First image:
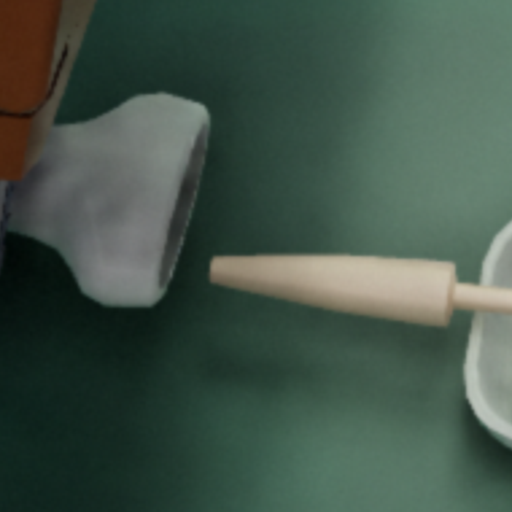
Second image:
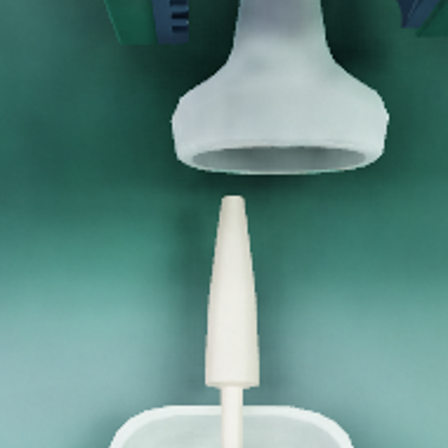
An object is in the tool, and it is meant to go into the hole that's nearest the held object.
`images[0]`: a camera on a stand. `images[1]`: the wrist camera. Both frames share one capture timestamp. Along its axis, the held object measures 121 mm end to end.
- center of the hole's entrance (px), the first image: (182, 204)
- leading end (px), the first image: (212, 269)
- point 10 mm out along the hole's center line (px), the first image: (278, 219)
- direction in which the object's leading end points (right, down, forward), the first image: [-0.99, -0.10, 0.03]
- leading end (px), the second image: (232, 199)
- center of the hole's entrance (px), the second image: (278, 158)
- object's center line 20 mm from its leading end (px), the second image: (232, 349)
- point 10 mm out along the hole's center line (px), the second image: (278, 235)
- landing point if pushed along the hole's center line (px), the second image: (233, 166)
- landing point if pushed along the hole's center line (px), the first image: (169, 262)
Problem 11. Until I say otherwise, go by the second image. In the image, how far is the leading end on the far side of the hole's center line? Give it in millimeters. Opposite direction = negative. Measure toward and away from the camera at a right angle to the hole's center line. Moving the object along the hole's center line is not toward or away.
2.5
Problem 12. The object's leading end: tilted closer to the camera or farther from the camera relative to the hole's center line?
farther
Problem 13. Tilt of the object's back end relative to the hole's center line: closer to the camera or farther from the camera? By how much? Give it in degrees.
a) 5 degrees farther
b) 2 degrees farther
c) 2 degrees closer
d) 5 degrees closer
d
